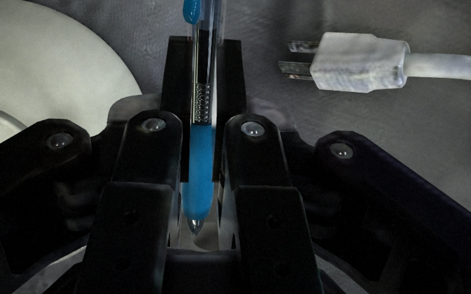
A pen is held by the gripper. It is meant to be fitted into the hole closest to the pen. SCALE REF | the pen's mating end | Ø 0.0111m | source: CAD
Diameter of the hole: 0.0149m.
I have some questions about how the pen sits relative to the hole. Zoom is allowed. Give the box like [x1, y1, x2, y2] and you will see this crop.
[120, 150, 260, 290]
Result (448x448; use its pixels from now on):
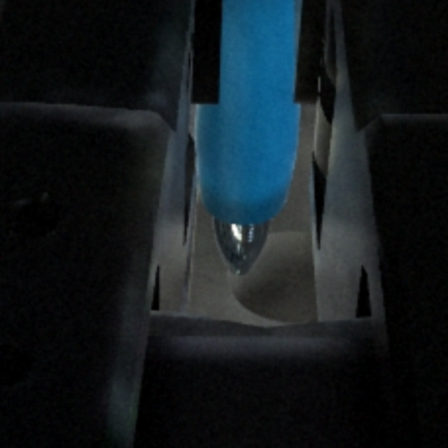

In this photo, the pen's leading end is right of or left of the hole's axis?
Left

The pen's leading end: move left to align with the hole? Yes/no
No

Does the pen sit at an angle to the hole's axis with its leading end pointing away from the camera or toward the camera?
Away

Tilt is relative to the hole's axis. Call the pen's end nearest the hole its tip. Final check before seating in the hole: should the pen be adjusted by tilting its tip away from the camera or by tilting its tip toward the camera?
It should be adjusted by tilting its tip 5° toward the camera.

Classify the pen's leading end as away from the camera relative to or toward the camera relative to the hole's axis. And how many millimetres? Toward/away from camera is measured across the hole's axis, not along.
Toward, 0.3 mm

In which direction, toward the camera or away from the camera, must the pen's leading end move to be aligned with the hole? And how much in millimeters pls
Away, 0.3 mm
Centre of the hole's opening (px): (291, 275)
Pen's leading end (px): (239, 265)
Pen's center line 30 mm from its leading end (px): (248, 75)
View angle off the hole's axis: 46 degrees
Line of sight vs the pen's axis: 40 degrees
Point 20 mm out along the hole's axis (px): (298, 142)
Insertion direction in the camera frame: [-0.06, 0.82, 0.57]
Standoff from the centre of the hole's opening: 1.5 mm
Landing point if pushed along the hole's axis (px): (239, 275)
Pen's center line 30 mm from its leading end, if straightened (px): (245, 57)
